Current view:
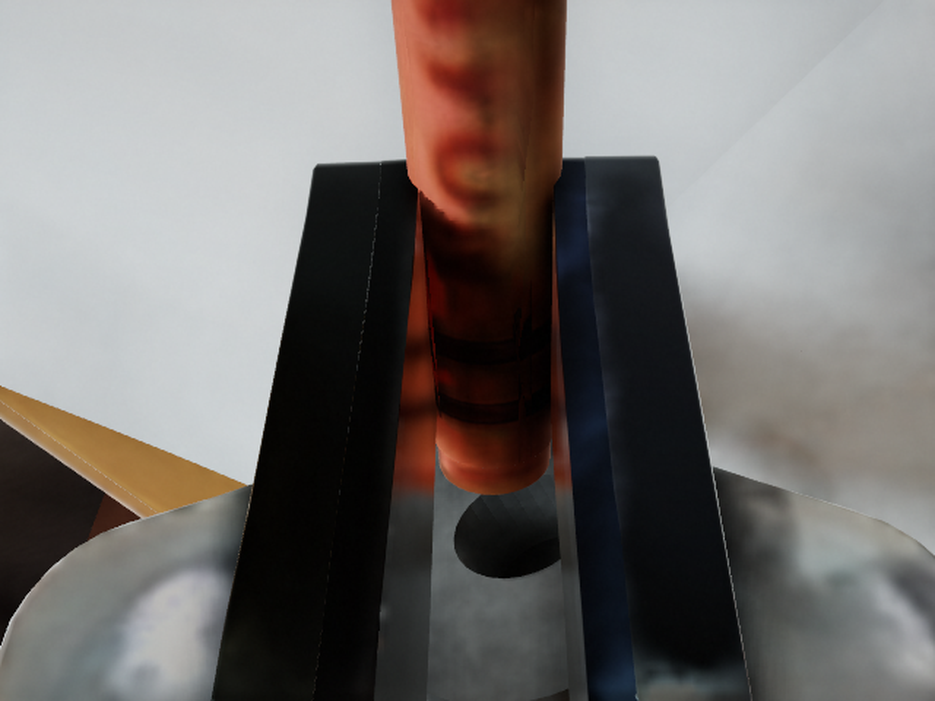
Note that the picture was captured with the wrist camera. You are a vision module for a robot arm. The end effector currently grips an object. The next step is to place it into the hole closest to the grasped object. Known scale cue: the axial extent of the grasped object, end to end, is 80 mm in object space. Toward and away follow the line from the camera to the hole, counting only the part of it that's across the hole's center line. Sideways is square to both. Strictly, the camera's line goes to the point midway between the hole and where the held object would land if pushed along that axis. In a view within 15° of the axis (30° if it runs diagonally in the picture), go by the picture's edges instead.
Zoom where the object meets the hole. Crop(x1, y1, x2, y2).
crop(220, 150, 720, 650)
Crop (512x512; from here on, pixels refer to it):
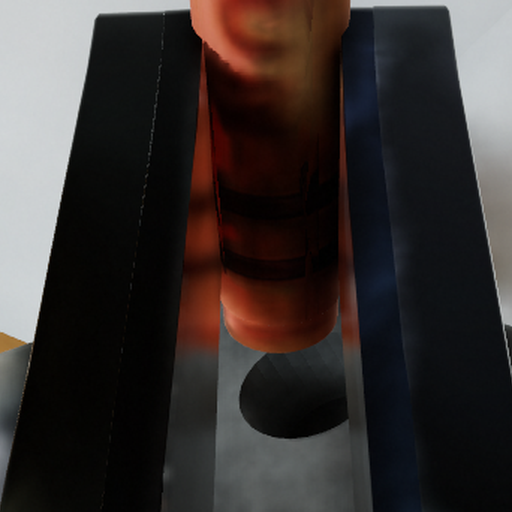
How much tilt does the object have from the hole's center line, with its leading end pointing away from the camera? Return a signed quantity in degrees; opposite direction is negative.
10
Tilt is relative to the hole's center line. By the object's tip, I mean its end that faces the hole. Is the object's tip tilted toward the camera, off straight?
No.
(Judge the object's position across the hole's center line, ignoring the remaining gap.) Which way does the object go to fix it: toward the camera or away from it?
Toward the camera, 1.9 mm.
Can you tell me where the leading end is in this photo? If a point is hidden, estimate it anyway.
x=280, y=320
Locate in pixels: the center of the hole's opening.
x=307, y=383
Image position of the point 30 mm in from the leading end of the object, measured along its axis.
x=269, y=19
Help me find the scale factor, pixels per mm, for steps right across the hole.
11.6
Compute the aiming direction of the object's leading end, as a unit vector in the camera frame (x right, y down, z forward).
[0.04, 0.71, 0.70]
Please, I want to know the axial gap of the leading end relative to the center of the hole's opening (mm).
6.4 mm
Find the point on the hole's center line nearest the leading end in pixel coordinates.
x=279, y=340
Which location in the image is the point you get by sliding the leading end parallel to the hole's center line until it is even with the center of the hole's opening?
x=308, y=363
